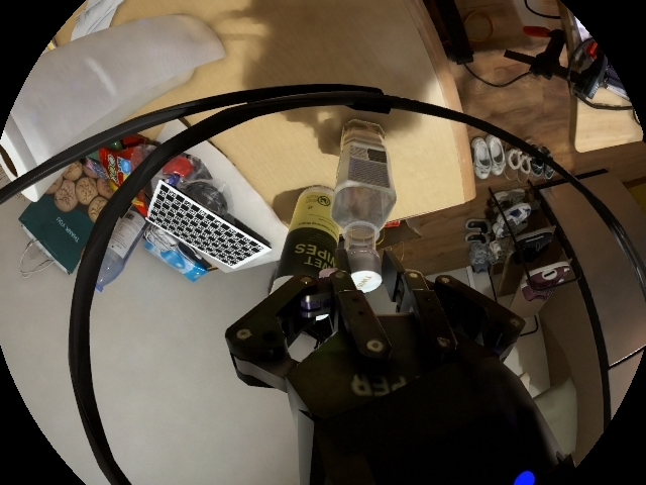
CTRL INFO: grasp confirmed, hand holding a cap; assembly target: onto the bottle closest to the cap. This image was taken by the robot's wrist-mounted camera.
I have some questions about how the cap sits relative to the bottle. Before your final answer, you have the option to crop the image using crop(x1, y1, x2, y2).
crop(290, 220, 400, 330)
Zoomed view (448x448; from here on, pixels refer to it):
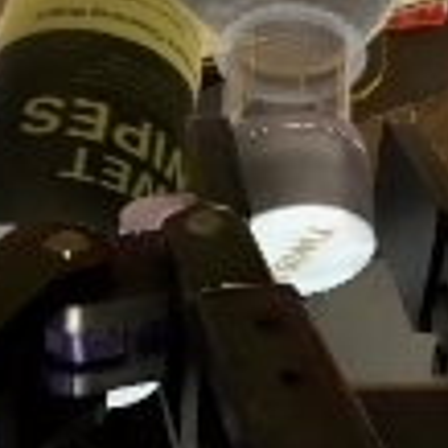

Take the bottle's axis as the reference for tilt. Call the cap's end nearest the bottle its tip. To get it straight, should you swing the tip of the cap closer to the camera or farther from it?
closer

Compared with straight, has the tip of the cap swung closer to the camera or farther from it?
farther

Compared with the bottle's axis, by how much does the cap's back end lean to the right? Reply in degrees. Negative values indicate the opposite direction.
+9

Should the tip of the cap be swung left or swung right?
It should be swung right.
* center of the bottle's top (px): (286, 133)
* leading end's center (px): (285, 163)
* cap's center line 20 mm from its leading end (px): (297, 247)
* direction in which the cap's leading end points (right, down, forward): [-0.01, -0.71, 0.70]
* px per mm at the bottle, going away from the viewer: 3.0
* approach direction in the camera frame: [0.14, -0.77, 0.62]
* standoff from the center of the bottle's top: 7.7 mm
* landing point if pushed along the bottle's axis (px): (287, 132)
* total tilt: 10°
